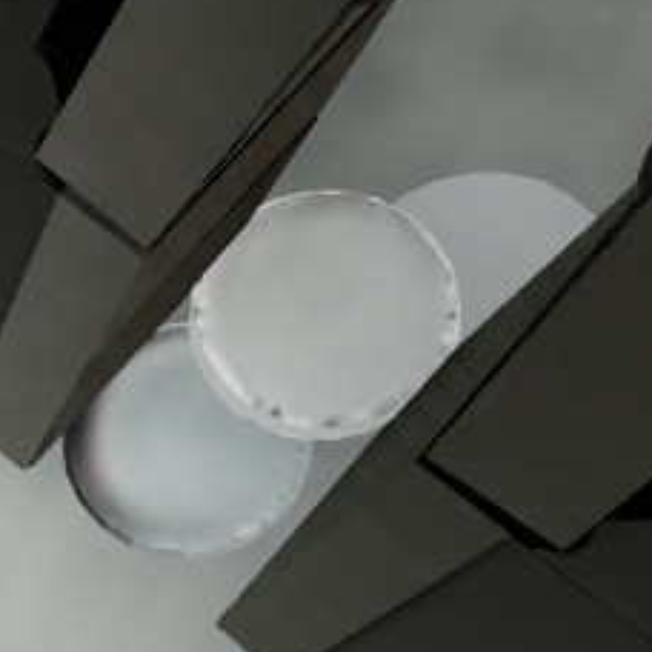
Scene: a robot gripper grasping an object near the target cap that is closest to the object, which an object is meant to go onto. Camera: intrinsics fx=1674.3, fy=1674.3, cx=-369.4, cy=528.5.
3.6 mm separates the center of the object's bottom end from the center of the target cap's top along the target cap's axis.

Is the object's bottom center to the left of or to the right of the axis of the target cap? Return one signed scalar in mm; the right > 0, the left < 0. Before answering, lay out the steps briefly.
Bottom at (319, 318), target cap at (185, 437)
Gap along the axis ≈ 3.6 mm
Pushed straight on, it lands at (315, 329)
Its miss has a component of 135.5 px to the right
Scale that way ≈ 13.35 px/mm
Offset = 135.5 / 13.35 = 10.1 mm
So: 10.1
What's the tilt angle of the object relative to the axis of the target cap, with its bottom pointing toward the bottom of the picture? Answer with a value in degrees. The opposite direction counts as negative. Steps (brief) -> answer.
Bottom at (319, 318)
10 mm back along its center line: (341, 281)
If it were straight, that would be at (331, 285)
The difference has a component of 2.6 px toward the top of the picture
At about 13.63 px/mm, that's 2.6 / 13.63 = 0.2 mm
Its top leans asin(0.2 / 10) = 1° that way, so its bottom points toward the bottom of the picture
So: 1
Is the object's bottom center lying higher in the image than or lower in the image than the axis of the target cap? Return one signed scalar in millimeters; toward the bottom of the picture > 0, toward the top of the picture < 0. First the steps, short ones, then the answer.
Bottom at (319, 318), target cap at (185, 437)
Gap along the axis ≈ 3.6 mm
Pushed straight on, it lands at (315, 329)
Its miss has a component of 100.1 px toward the top of the picture
Scale that way ≈ 12.3 px/mm
Offset = 100.1 / 12.3 = 8.1 mm
So: -8.1
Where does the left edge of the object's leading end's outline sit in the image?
(188, 325)
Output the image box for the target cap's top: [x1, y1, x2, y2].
[61, 320, 314, 556]
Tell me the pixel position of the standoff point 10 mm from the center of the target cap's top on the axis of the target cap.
(186, 414)
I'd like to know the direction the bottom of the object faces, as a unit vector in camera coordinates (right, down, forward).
[0.24, 0.14, 0.96]
